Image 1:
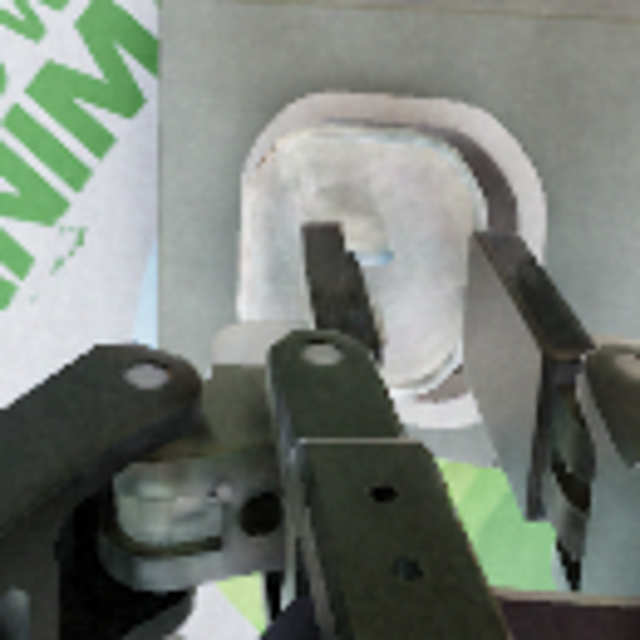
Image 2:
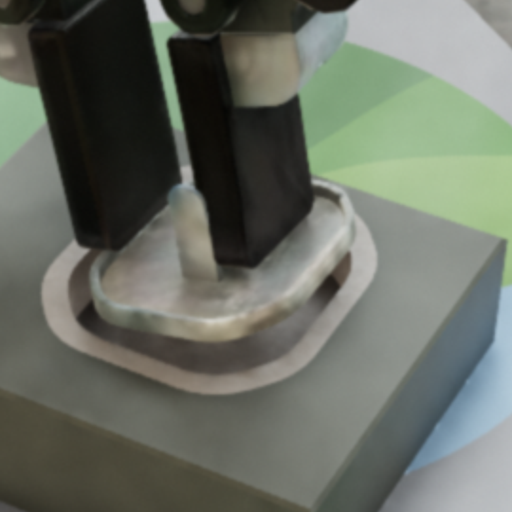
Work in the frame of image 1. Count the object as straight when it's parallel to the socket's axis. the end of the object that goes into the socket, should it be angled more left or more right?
right
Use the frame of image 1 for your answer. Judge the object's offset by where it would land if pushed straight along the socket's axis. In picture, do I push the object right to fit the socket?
Yes
